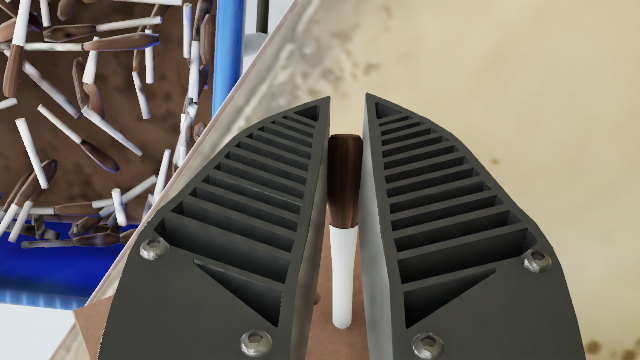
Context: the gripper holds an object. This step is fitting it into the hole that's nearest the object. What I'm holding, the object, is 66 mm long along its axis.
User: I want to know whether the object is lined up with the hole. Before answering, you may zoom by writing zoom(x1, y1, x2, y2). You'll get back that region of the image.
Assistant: zoom(250, 180, 430, 360)
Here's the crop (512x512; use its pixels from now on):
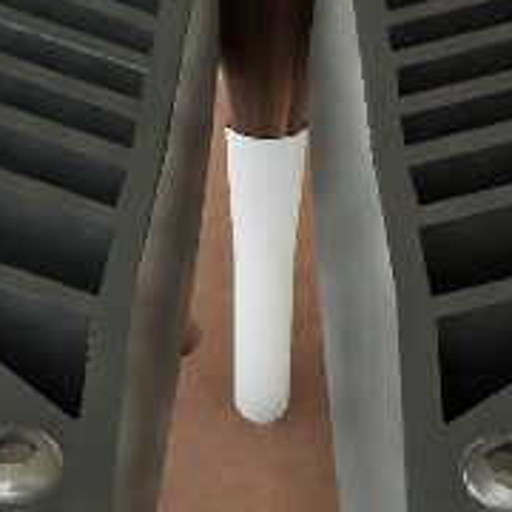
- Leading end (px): (261, 400)
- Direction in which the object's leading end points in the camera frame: [0.02, 0.64, 0.77]
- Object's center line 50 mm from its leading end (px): (267, 35)
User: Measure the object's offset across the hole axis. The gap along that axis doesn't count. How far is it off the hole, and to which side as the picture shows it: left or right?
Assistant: 8.1 mm to the right
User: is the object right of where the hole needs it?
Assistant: yes
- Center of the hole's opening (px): (166, 335)
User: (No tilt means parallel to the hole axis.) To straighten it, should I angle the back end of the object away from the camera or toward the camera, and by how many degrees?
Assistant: Away from the camera, 7 degrees
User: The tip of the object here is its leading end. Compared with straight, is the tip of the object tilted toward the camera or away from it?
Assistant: The tip is tilted 7° away from the camera.
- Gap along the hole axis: 1.0 mm
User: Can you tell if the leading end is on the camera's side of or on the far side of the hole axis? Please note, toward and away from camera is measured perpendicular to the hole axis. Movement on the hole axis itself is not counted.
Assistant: Camera's side
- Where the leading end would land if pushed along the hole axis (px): (261, 407)
